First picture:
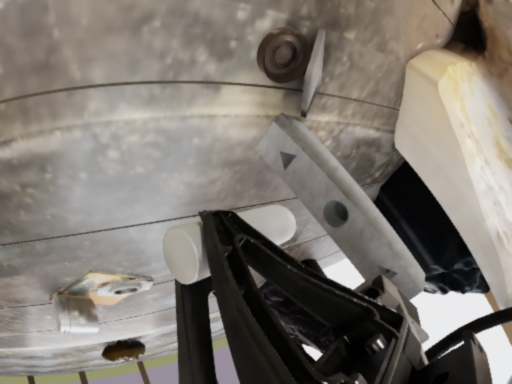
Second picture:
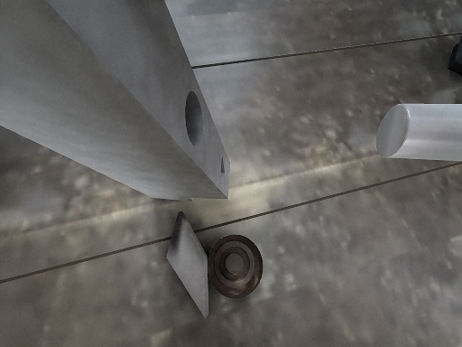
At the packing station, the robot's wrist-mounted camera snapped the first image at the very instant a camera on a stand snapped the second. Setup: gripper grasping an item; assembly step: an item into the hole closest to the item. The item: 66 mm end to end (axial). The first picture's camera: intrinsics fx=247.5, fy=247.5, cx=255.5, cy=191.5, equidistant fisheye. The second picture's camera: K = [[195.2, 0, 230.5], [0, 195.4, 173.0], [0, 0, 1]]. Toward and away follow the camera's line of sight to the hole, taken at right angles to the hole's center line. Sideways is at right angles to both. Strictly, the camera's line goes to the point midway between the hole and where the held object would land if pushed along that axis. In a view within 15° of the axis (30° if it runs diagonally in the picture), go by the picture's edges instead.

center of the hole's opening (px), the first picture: (335, 213)
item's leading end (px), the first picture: (279, 223)
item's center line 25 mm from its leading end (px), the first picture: (252, 231)
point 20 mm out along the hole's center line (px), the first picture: (325, 218)
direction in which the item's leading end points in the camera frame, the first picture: [0.55, -0.05, 0.83]
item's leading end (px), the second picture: (389, 132)
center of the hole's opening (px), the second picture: (195, 120)
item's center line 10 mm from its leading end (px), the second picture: (421, 133)
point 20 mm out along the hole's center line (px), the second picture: (245, 119)
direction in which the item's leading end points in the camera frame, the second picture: [-0.97, -0.10, 0.21]
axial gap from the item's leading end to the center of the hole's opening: 73.4 mm
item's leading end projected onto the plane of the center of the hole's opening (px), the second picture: (199, 134)
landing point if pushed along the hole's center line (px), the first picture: (332, 205)
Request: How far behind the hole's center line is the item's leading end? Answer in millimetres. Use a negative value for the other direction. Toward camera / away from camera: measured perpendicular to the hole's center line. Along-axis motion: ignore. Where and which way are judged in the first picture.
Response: 0.0
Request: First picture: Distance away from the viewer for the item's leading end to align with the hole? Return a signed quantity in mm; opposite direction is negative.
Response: 0.0
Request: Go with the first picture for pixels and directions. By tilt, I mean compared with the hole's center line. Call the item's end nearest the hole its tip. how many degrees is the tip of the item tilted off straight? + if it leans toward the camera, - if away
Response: -6°
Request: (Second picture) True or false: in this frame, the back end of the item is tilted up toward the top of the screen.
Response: False
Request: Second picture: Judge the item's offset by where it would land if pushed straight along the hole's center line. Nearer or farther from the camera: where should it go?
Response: nearer
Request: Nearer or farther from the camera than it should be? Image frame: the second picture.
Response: farther
